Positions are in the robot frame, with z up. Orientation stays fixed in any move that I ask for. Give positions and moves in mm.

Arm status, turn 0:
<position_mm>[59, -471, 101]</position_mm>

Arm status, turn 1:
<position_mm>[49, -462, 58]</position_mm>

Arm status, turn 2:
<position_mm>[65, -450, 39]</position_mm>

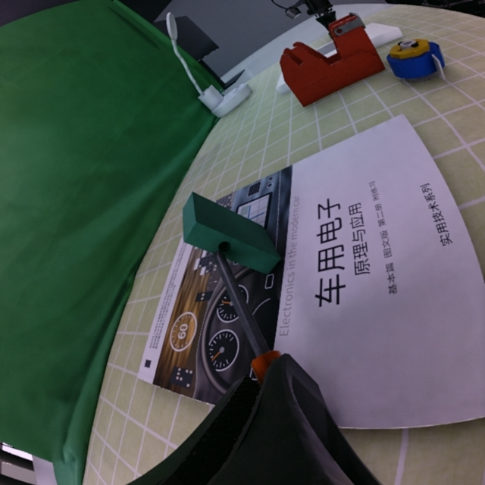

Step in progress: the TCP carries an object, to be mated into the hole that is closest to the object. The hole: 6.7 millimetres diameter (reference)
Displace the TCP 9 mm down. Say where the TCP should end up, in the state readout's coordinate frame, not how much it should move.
[65, -450, 30]
